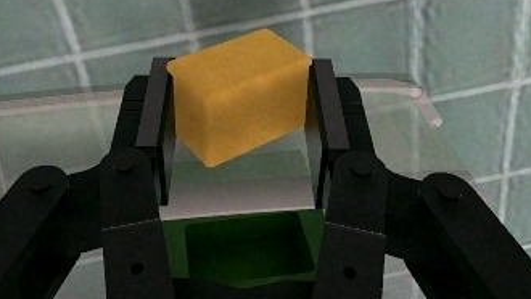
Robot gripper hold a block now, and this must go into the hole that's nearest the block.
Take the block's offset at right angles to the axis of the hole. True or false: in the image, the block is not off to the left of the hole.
False
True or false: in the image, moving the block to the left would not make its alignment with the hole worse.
False
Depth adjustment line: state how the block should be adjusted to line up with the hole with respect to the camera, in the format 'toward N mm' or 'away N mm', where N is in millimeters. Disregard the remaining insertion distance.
toward 13.0 mm
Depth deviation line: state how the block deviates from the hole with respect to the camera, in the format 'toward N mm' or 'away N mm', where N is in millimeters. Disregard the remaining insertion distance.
away 13.0 mm
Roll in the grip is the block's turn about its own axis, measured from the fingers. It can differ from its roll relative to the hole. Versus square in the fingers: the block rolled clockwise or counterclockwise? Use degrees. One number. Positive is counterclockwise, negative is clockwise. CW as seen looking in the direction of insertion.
35
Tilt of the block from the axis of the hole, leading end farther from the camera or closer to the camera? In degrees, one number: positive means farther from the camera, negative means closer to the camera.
-1
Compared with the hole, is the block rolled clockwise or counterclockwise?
counterclockwise
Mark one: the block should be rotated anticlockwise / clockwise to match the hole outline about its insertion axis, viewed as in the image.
clockwise
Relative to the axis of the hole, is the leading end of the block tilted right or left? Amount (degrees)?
left, 1°
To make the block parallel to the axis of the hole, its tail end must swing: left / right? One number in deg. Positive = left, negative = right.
1
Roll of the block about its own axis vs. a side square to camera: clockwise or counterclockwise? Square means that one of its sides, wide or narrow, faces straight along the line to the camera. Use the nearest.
counterclockwise
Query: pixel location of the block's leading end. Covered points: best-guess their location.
[238, 127]
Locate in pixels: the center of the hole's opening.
[247, 246]
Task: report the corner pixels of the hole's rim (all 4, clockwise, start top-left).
[183, 224], [297, 211], [316, 271], [190, 287]
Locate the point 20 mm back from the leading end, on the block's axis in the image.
[239, 70]
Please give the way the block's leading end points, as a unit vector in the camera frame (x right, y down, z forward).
[0.01, 0.89, 0.46]
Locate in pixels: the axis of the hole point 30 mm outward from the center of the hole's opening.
[246, 172]
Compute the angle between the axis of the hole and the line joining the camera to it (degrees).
41°
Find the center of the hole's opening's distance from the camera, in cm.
20.4 cm
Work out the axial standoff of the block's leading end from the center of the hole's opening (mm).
35.3 mm
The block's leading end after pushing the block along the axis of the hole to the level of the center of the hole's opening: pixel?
[240, 214]
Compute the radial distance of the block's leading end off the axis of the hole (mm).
13.2 mm
